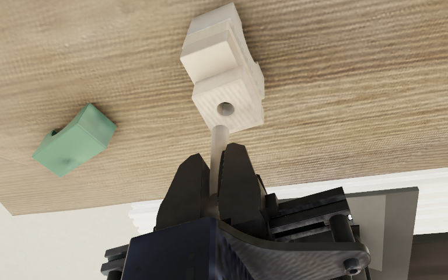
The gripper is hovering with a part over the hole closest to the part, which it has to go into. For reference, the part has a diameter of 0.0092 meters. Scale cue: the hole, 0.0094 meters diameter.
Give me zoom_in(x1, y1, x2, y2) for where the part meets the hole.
zoom_in(180, 90, 280, 190)
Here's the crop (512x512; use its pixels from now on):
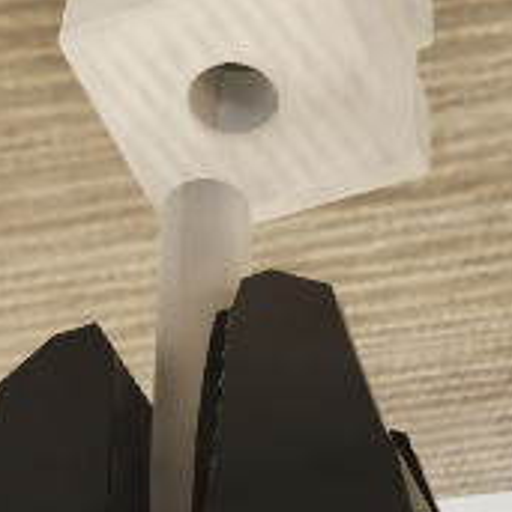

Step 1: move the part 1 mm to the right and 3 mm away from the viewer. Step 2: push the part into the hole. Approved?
Not yet. That move goes the wrong way. Tilt the part's back end 4° to the left, pivoting on its leading end. Shift the part 1 mm to the right and 3 mm toward the viewer. Then guide it straight in.
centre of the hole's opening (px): (232,102)
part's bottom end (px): (205,211)
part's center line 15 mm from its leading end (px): (204,306)
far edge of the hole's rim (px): (228,138)
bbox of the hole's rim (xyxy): [188, 66, 276, 138]
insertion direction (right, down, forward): [0.07, -0.64, 0.77]
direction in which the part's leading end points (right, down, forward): [0.00, -0.64, 0.77]
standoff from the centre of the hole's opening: 15 mm
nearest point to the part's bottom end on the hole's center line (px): (222,189)
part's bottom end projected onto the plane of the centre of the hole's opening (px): (216,124)
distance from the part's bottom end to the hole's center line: 4 mm
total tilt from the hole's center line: 4°
